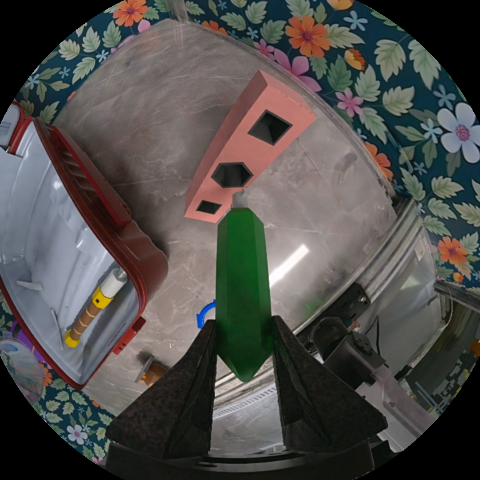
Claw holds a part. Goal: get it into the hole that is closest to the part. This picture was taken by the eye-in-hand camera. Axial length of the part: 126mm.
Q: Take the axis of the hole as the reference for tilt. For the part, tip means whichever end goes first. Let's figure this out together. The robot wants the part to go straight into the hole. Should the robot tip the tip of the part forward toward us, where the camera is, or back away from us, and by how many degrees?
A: Forward toward us, 6 degrees.

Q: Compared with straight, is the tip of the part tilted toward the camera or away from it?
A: The tip is tilted 6° away from the camera.

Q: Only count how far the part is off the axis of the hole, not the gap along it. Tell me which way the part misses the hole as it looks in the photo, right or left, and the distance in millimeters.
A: Right, 5.6 millimeters

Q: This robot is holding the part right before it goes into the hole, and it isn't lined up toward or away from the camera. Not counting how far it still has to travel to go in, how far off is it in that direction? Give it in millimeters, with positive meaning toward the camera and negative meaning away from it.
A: +2.1 mm
